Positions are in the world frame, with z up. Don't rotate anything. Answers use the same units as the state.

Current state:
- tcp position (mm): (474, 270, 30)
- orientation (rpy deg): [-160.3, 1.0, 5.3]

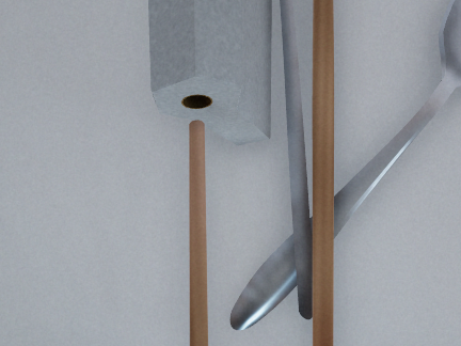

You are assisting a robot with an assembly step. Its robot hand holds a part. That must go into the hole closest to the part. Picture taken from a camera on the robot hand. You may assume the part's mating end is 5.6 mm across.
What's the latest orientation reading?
[-160.3, 1.0, 5.3]
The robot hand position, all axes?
(474, 270, 30)
